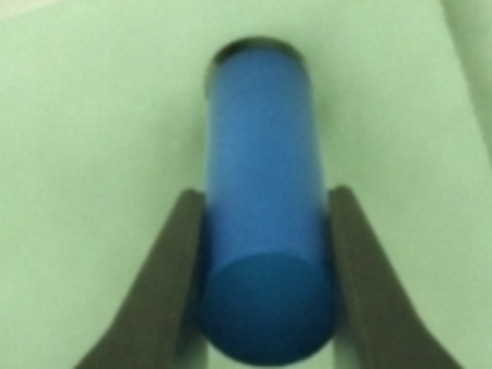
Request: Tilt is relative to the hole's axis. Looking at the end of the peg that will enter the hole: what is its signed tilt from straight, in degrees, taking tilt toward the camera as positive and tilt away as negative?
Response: -5°
